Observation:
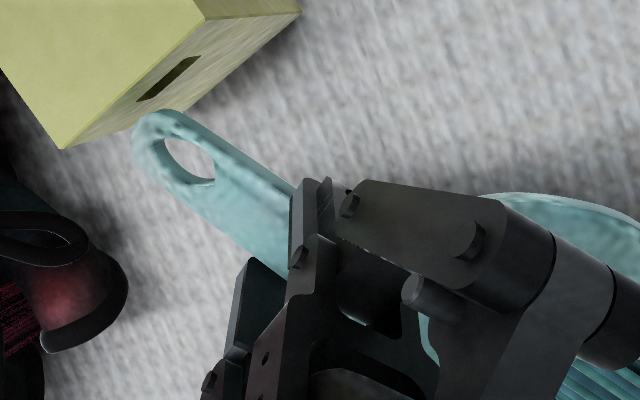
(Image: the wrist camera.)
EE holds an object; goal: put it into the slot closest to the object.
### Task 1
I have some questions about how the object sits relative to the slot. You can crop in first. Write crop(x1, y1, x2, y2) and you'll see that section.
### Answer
crop(20, 0, 340, 320)
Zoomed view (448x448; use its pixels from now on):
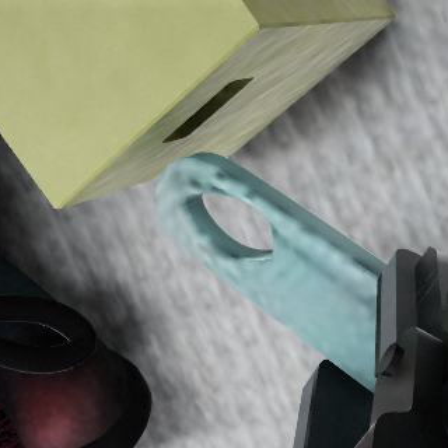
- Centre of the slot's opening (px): (207, 110)
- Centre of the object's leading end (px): (167, 173)
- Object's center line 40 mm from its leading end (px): (332, 291)
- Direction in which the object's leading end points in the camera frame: [-0.81, -0.58, 0.02]
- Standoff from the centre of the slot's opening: 0.5 cm
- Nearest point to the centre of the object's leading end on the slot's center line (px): (222, 131)
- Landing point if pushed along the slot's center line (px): (153, 153)
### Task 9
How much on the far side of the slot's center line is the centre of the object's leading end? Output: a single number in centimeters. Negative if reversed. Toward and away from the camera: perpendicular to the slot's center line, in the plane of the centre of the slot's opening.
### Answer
0.5
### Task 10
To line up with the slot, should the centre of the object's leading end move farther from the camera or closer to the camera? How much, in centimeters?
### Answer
Closer, 0.5 cm
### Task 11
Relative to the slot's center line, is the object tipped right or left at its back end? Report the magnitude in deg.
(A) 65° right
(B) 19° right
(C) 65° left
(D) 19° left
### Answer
B
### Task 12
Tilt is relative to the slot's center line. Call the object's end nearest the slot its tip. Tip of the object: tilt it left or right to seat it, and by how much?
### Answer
Right by 19°
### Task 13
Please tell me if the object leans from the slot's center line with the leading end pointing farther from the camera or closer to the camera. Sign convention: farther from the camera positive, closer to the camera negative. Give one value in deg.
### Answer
6
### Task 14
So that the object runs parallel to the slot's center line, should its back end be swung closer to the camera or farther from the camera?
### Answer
Farther
